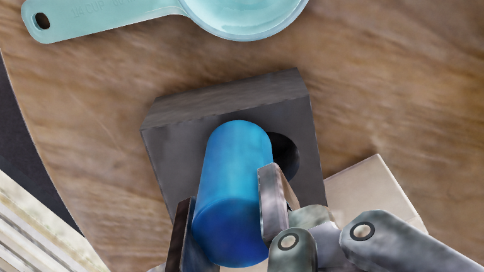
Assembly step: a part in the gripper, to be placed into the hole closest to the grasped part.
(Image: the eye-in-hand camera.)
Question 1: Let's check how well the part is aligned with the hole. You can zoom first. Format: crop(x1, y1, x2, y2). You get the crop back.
crop(130, 72, 330, 272)
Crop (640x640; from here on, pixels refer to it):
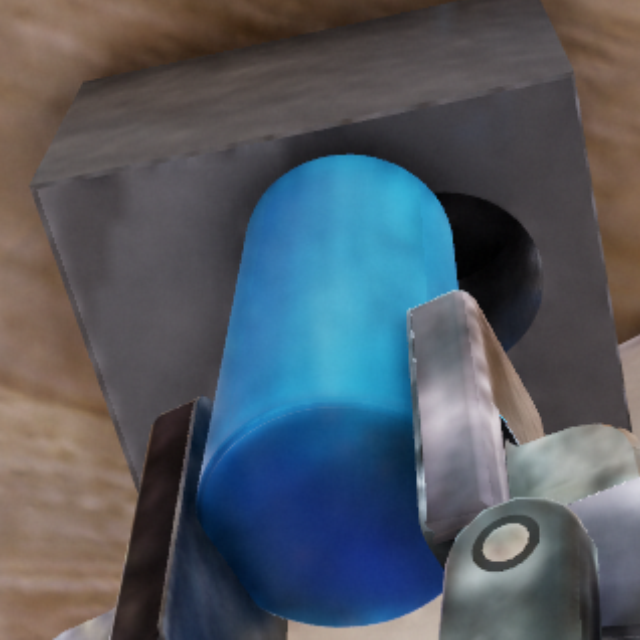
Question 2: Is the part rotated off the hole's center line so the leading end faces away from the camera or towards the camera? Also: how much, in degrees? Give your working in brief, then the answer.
If it were straight, the part would be seen about 27° from end-on
It's seen about 28° from end-on
Its tail end leans 28 - 27 = 1° away from the camera, so its leading end points towards the camera
=> 1° towards
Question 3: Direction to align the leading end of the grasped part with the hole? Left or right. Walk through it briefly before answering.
Leading end at x=349, y=247, hole at x=440, y=286
Gap along the axis ≈ 2.1 mm
Pushed straight in, it lands at x=349, y=240
Its miss has a component of 87.7 px left
Scale that way ≈ 6.97 px/mm
Offset = 87.7 / 6.97 = 12.6 mm
=> right
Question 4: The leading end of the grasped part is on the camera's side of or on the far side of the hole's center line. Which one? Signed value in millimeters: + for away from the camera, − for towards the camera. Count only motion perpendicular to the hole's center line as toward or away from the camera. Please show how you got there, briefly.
Leading end at x=349, y=247, hole at x=440, y=286
Gap along the axis ≈ 2.1 mm
Pushed straight in, it lands at x=349, y=240
Its miss has a component of 52.1 px towards the camera
Scale that way ≈ 6.2 px/mm
Offset = 52.1 / 6.2 = 8.4 mm
=> -8.4
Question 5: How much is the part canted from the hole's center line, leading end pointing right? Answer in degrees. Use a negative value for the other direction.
+1
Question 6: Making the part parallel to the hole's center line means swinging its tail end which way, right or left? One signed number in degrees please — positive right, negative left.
+1
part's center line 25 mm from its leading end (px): x=345, y=340
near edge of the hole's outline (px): x=434, y=192
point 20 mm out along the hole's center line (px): x=450, y=358
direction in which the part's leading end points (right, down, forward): [0.01, -0.44, 0.90]
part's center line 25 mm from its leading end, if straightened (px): x=350, y=337
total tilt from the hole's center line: 2°
